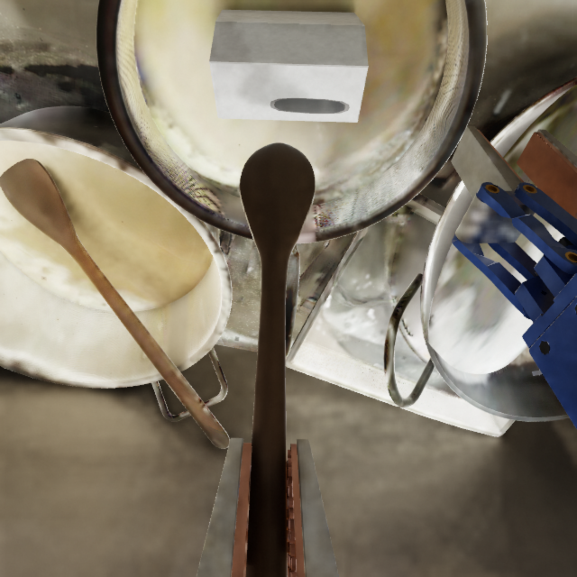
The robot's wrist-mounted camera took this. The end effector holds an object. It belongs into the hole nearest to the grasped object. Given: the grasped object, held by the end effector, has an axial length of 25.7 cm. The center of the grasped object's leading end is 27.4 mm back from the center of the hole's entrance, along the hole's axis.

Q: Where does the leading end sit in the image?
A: [279, 145]

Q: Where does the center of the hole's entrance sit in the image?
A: [309, 106]

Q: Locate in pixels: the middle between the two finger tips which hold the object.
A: [268, 469]

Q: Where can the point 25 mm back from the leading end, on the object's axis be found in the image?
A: [278, 178]

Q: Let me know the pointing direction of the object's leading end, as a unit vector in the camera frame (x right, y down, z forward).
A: [0.01, -0.84, 0.54]

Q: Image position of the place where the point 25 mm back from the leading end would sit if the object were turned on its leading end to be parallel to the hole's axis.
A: [277, 181]

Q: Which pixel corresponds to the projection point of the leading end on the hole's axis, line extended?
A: [309, 142]

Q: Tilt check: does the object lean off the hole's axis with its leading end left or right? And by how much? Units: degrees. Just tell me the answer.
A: 1° left

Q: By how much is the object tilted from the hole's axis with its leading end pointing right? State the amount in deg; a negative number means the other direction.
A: -1

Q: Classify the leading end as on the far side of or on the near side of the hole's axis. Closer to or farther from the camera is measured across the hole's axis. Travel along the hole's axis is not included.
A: far side

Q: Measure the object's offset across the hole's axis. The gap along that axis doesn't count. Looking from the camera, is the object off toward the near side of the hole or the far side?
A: Far side

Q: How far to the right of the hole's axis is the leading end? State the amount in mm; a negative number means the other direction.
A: -16

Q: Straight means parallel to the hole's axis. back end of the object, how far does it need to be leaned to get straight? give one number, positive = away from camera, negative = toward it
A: +5°
